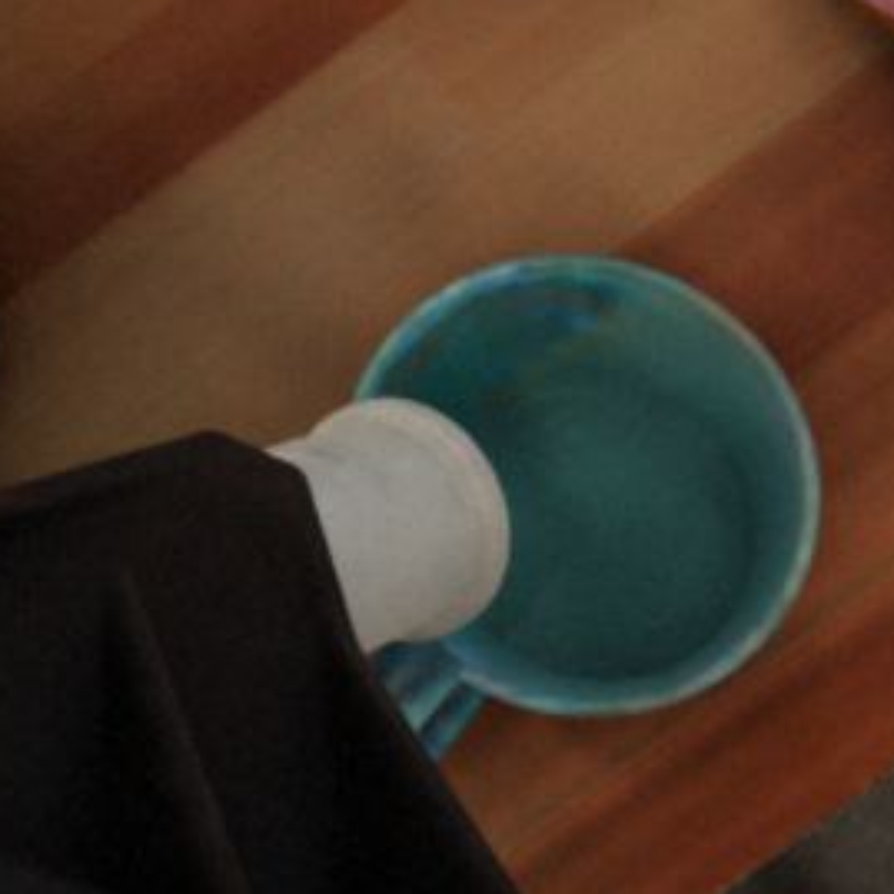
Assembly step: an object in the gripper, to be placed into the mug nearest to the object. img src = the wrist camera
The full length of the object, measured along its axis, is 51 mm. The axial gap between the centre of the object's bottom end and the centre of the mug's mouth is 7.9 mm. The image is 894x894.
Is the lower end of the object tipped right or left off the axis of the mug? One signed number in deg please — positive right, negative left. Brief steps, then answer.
Lower end at (404, 514)
10 mm back along its center line: (362, 531)
If it were straight, that would be at (388, 497)
The difference has a component of 31.7 px left
At about 8.22 px/mm, that's 31.7 / 8.22 = 3.9 mm
Its top leans asin(3.9 / 10) = 23° that way, so its lower end points right
=> 23
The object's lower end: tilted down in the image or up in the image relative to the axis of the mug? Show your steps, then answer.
Lower end at (404, 514)
10 mm back along its center line: (362, 531)
If it were straight, that would be at (388, 497)
The difference has a component of 28.4 px down in the image
At about 8.37 px/mm, that's 28.4 / 8.37 = 3.4 mm
Its top leans asin(3.4 / 10) = 20° that way, so its lower end points up in the image
=> up
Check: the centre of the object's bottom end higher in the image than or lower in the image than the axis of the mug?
lower
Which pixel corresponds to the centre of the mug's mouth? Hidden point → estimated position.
(565, 470)
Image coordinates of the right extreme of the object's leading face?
(511, 514)
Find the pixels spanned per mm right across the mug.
8.1
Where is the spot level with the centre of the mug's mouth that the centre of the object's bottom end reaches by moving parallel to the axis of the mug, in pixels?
(416, 526)
